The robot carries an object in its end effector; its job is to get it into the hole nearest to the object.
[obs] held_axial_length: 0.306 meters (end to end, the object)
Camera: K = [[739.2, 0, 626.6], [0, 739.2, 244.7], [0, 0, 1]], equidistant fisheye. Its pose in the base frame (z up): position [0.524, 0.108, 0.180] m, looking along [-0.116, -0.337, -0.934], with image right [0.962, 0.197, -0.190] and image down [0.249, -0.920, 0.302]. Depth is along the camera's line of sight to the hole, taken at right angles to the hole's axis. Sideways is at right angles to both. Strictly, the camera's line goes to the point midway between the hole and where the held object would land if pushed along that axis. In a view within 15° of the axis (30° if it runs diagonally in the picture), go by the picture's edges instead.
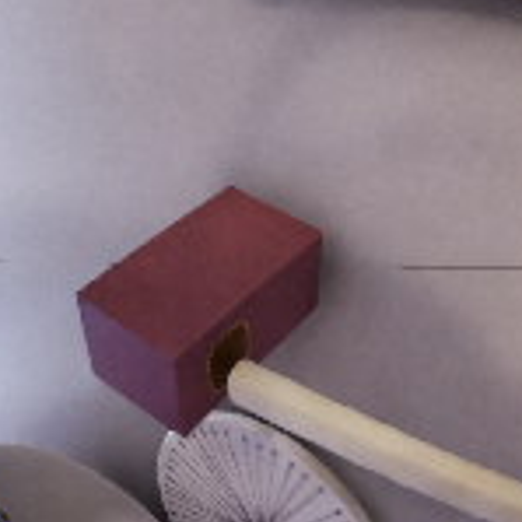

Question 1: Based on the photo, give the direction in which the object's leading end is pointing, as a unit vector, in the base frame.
[-0.99, 0.12, 0.07]
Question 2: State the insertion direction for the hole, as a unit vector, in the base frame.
[-0.99, 0.17, 0.00]
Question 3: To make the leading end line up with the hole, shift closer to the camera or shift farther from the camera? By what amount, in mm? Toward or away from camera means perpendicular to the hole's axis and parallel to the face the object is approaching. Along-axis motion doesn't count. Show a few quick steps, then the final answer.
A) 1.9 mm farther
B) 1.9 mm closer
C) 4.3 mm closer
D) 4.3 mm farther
Leading end at [236, 379], hole at [229, 357]
Gap along the axis ≈ 6.6 mm
Pushed straight in, it lands at [215, 366]
Its miss has a component of 8.0 px closer to the camera
Scale that way ≈ 1.85 px/mm
Offset = 8.0 / 1.85 = 4.3 mm
Answer: D
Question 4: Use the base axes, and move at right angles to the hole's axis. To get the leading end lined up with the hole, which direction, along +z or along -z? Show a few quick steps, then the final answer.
Move down in the image ≈ -3.8 mm, along [-0.12, -0.71, 0.69]
Move farther from the camera ≈ 4.3 mm, along [-0.12, -0.68, -0.72]
z: -3.8 × 0.69 + 4.3 × -0.72 = -5.7 mm
Answer: -z
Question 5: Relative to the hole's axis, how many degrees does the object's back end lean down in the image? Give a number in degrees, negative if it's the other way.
-5
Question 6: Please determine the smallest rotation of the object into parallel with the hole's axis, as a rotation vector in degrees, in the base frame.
[-1, -4, -3]
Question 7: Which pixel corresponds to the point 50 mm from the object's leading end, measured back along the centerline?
[423, 461]
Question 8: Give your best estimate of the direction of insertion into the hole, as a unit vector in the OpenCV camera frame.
[-0.91, -0.40, 0.06]
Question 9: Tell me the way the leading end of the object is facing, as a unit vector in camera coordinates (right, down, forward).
[-0.94, -0.33, 0.01]
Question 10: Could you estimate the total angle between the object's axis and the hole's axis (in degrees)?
5°
